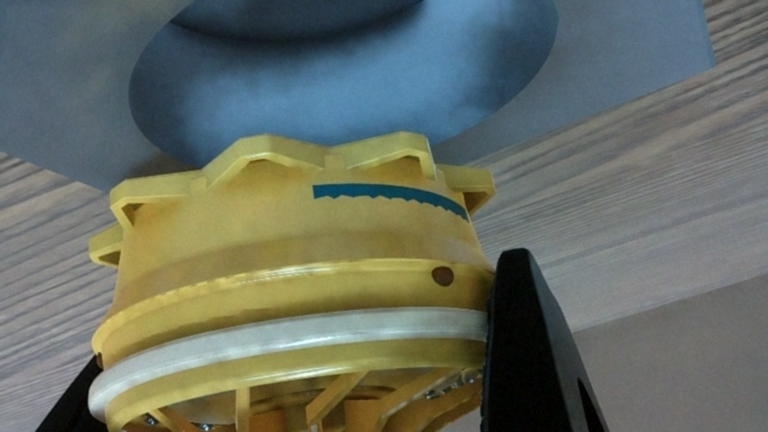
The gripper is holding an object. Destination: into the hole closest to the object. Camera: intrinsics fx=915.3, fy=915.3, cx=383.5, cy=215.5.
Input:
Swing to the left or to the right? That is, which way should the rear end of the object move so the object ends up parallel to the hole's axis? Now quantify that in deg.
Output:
Right, 4°
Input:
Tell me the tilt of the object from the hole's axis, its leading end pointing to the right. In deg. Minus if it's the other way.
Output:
4
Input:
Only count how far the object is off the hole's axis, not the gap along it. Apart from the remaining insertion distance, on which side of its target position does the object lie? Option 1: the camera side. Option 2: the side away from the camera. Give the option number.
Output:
2
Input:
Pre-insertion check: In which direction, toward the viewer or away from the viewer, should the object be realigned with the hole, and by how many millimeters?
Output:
Toward the viewer, 9.6 mm
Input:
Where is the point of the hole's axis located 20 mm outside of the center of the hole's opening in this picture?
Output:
(384, 230)
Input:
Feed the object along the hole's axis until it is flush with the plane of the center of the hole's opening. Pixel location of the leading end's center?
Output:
(278, 132)
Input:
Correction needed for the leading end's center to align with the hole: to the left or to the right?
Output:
Right
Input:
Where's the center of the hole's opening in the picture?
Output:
(349, 81)
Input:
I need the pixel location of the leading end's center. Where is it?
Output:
(295, 217)
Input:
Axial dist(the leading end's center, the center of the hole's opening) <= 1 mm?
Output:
No
